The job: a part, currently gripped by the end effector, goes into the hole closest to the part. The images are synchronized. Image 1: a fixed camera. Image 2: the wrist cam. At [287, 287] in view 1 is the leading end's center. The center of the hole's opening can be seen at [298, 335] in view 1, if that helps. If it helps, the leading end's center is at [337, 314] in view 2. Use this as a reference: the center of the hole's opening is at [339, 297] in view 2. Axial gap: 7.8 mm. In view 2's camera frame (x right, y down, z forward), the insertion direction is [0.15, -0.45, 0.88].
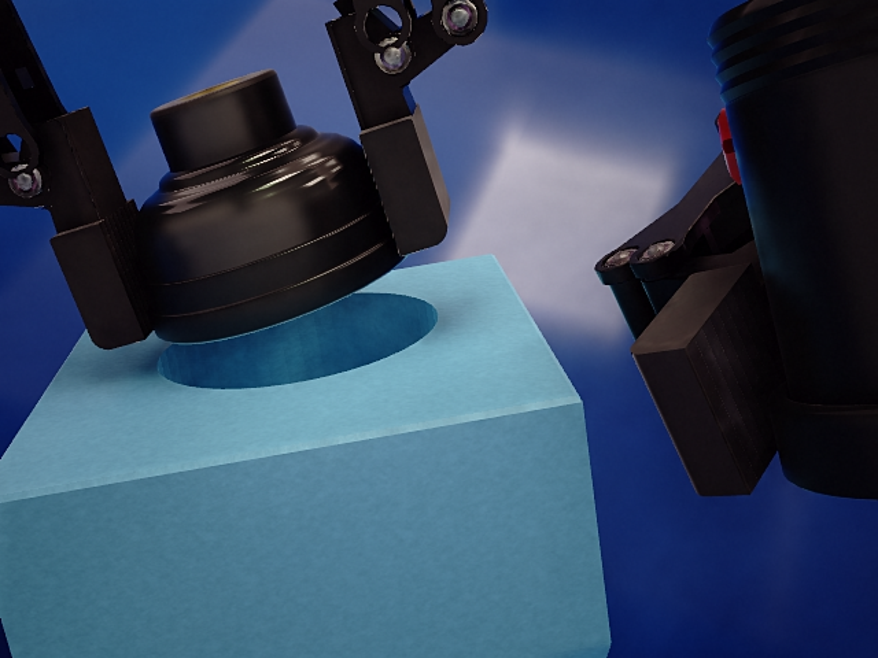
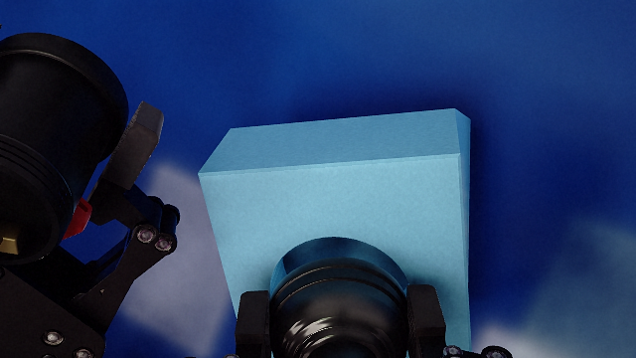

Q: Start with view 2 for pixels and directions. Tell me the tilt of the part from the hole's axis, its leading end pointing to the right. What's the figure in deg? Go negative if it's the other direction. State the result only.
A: -10

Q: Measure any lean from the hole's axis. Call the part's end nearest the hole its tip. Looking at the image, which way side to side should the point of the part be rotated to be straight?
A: Right

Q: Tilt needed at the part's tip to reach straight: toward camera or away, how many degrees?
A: Toward, 2°

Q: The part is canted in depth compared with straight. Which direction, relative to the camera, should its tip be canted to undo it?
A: Toward the camera
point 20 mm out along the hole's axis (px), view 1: [274, 209]
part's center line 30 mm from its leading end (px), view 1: [214, 97]
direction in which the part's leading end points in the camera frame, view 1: [0.31, 0.90, 0.29]
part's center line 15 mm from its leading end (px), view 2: [340, 350]
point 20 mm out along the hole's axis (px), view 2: [330, 342]
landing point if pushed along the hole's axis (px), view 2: [340, 297]
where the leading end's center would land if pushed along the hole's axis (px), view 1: [296, 335]
